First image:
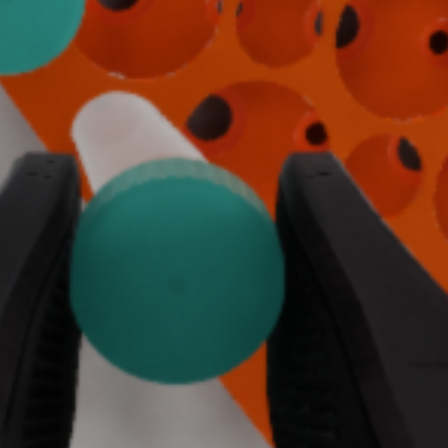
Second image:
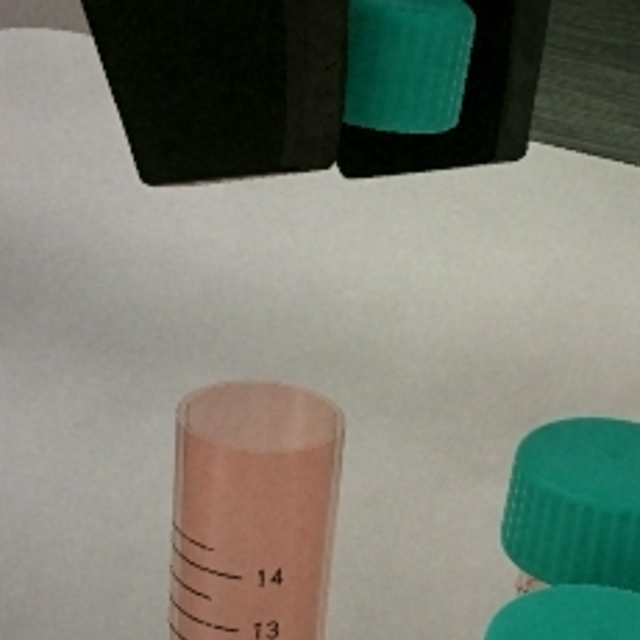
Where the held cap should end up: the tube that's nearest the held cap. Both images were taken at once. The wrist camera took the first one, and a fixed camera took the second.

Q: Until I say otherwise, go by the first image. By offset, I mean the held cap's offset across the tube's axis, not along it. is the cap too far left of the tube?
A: yes
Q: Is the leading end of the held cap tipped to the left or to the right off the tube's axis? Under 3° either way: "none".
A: right
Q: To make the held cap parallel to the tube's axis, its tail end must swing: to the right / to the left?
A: right
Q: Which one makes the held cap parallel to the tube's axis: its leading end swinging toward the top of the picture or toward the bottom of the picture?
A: up
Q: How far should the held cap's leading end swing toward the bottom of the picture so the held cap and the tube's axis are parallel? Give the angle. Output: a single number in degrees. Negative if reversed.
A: -3
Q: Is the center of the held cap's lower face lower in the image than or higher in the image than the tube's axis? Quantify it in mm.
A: higher, 4 mm
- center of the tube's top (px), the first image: [171, 216]
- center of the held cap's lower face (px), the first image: [175, 260]
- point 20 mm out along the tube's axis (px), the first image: [195, 258]
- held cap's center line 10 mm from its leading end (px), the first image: [177, 283]
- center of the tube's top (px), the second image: [261, 414]
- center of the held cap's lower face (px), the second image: [346, 95]
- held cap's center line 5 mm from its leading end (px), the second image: [358, 43]
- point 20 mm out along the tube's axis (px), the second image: [275, 226]
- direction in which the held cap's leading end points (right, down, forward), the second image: [-0.26, 0.89, 0.38]
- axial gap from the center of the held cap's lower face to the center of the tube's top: 33 mm
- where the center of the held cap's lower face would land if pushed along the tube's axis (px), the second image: [318, 417]
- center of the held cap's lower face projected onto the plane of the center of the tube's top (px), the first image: [139, 189]
